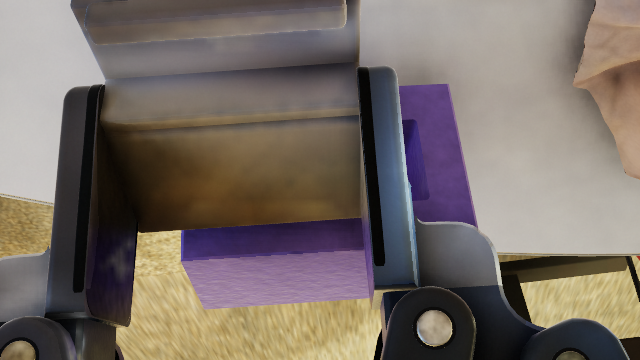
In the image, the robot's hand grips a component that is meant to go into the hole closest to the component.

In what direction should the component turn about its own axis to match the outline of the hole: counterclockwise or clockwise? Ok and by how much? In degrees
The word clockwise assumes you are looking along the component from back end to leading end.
counterclockwise, 1°
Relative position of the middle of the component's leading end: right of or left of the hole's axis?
left
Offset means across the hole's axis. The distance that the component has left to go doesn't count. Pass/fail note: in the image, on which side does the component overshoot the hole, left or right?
Left
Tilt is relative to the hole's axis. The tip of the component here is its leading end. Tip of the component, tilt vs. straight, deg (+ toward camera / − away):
6°
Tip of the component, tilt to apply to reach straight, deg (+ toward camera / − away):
-6°
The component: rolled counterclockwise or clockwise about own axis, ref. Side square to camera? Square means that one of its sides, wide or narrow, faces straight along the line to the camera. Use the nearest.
clockwise
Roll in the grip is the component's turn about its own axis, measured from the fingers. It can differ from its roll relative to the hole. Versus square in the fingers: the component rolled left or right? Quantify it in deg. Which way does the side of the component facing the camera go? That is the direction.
right, 1°
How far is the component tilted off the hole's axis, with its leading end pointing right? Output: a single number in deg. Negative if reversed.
4
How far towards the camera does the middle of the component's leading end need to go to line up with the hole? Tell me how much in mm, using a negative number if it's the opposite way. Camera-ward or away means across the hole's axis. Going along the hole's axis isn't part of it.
-9.8
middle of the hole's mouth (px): x=325, y=163
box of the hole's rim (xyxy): [224, 119, 430, 212]
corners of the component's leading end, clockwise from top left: x=146, y=151, x=356, y=136, x=365, y=219, x=138, y=235
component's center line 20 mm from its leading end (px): x=236, y=121
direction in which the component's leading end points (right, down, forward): [0.04, 0.54, 0.84]
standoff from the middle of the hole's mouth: 10.5 mm
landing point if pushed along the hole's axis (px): x=254, y=205
